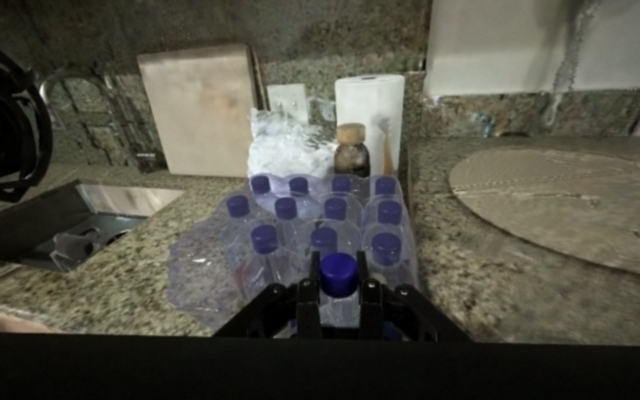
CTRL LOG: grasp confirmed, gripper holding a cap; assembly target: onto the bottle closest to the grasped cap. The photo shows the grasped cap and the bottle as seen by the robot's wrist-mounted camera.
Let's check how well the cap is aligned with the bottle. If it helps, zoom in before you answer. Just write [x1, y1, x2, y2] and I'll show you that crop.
[300, 220, 400, 320]
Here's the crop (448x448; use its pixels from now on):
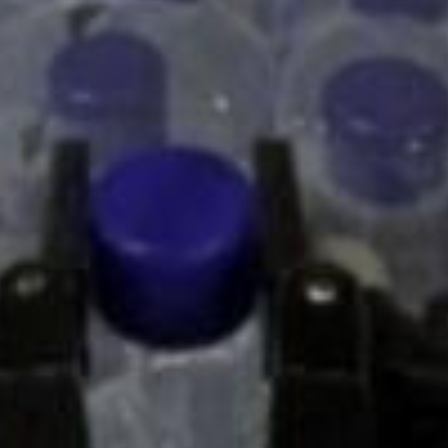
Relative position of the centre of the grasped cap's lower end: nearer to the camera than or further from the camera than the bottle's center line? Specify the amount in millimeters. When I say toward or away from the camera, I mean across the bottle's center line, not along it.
further, 2 mm
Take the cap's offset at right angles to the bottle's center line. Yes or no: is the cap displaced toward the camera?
No
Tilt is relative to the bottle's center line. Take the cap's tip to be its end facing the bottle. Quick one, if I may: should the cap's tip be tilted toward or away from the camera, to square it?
Away
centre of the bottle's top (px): (193, 326)
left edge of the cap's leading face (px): (90, 289)
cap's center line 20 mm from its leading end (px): (169, 193)
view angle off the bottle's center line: 40 degrees
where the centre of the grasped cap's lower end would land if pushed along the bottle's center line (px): (177, 318)
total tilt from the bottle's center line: 4 degrees
